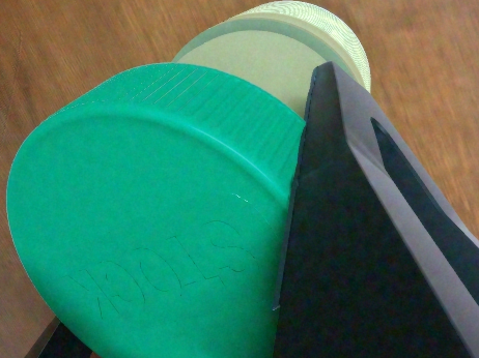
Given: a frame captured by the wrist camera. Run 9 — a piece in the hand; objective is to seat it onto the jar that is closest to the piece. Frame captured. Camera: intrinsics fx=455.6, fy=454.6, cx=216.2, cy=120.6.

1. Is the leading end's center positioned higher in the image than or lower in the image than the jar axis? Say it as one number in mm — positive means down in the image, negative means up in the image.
2
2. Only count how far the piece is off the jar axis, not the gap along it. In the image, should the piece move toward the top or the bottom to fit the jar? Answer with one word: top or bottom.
top
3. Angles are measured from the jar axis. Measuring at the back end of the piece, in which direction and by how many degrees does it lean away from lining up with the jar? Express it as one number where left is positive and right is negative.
+3.7°
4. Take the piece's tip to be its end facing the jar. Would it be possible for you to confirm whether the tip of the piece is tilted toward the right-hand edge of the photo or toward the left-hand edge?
It is tilted toward the right-hand edge.
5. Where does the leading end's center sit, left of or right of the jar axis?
Left
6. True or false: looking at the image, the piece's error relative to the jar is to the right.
False
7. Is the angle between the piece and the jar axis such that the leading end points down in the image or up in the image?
Up
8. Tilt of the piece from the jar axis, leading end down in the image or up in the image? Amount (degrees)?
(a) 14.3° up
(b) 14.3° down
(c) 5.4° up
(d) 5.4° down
c
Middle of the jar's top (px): (246, 140)
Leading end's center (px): (195, 212)
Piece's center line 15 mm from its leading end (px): (163, 257)
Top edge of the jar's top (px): (248, 34)
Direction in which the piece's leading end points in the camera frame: [0.37, -0.40, 0.84]
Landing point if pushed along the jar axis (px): (240, 147)
